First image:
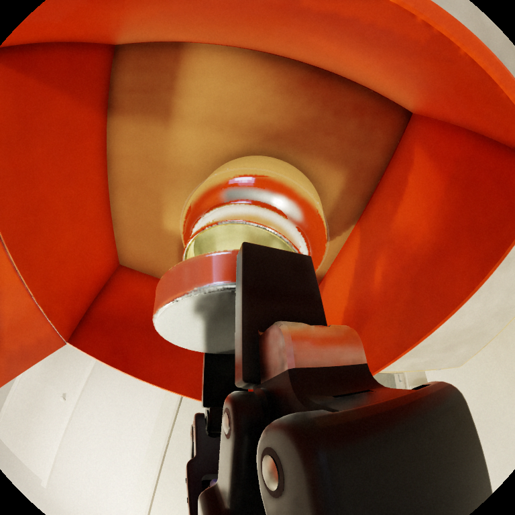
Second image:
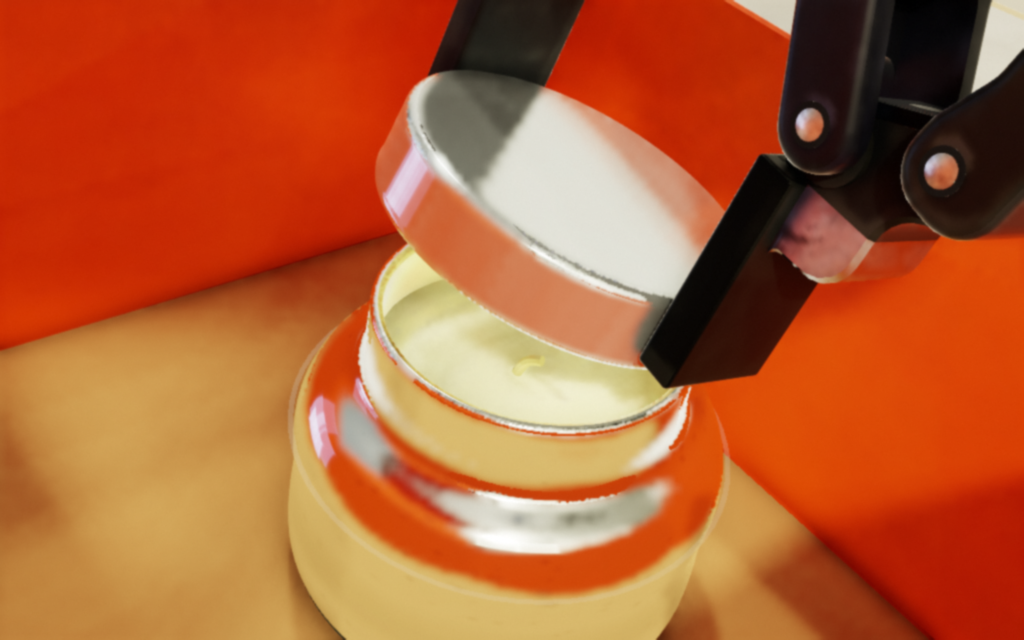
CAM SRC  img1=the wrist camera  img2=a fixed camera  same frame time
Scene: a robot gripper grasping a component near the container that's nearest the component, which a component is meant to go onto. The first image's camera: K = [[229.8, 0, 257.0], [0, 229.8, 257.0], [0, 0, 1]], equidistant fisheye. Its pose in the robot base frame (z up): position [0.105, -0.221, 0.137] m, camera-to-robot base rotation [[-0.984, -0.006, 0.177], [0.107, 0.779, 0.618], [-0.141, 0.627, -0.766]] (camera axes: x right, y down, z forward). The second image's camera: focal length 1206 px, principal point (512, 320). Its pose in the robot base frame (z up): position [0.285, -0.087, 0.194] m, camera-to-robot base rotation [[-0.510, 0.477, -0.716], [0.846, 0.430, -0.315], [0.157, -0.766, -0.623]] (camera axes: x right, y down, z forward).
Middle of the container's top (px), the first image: (242, 276)
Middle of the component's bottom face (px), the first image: (234, 300)
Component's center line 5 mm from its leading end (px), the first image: (235, 311)
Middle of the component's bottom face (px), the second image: (548, 241)
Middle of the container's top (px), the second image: (537, 312)
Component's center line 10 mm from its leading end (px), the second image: (577, 193)
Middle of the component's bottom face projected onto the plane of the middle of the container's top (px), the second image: (533, 310)
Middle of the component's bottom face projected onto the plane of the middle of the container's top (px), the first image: (241, 275)
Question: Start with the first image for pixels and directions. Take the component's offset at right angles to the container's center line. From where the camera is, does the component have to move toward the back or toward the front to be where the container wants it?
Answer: back
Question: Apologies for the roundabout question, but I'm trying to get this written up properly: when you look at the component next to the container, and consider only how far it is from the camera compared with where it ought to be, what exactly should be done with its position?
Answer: Move it farther from the camera
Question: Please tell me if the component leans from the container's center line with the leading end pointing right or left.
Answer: Left
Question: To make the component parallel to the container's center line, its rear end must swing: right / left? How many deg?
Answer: 16.6° left
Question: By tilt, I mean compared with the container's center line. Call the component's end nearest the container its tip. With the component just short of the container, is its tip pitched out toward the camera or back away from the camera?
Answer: Out toward the camera
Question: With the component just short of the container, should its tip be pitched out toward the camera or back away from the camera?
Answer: Back away from the camera
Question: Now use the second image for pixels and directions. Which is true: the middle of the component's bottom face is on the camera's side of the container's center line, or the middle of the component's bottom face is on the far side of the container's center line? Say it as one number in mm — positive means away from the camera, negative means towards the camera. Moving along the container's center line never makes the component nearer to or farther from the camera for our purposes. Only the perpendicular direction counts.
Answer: +0.3
